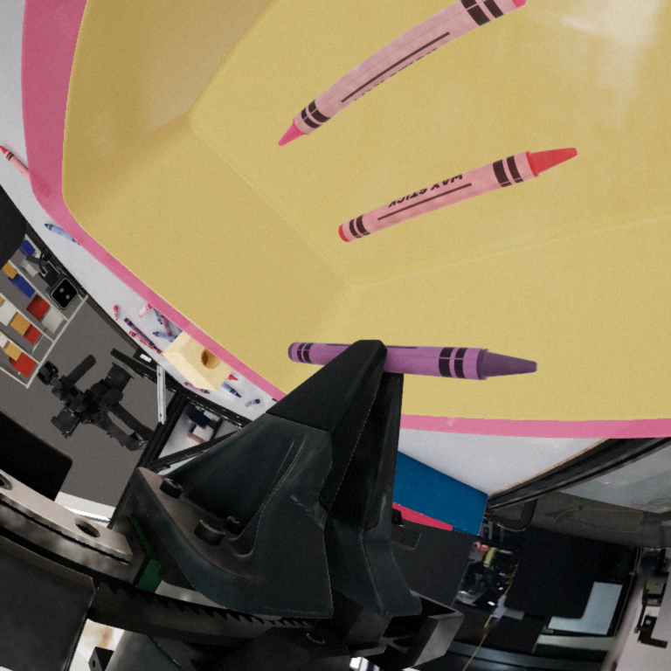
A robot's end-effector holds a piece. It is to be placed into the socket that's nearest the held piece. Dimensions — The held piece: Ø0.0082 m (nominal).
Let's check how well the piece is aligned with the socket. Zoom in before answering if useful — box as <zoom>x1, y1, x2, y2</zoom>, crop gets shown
<zoom>190, 310, 370, 490</zoom>
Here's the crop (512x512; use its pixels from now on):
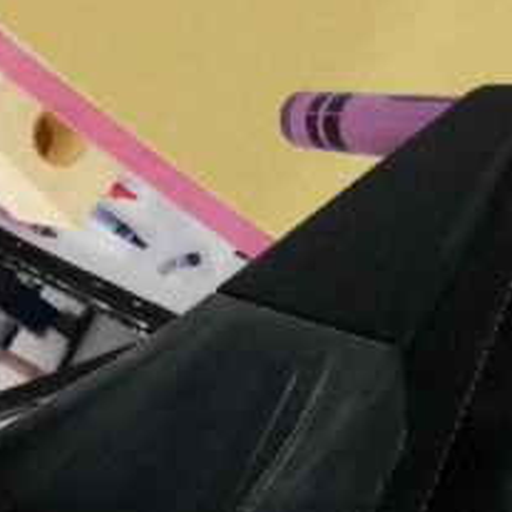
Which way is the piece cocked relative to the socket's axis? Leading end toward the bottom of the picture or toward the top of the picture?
up
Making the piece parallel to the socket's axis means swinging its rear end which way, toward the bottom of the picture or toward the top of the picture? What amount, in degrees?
up, 5°
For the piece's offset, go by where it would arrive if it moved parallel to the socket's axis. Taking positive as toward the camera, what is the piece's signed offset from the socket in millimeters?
-2 mm
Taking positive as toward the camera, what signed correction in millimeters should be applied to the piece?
+2 mm
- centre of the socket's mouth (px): (61, 135)
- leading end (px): (300, 119)
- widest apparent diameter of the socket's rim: 64 px
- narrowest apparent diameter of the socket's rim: 57 px
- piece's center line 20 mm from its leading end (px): (394, 125)
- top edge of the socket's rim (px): (60, 103)
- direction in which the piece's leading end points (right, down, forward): [-0.68, -0.01, 0.73]
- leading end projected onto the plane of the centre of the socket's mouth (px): (70, 133)
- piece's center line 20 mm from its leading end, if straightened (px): (393, 113)
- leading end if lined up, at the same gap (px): (288, 122)
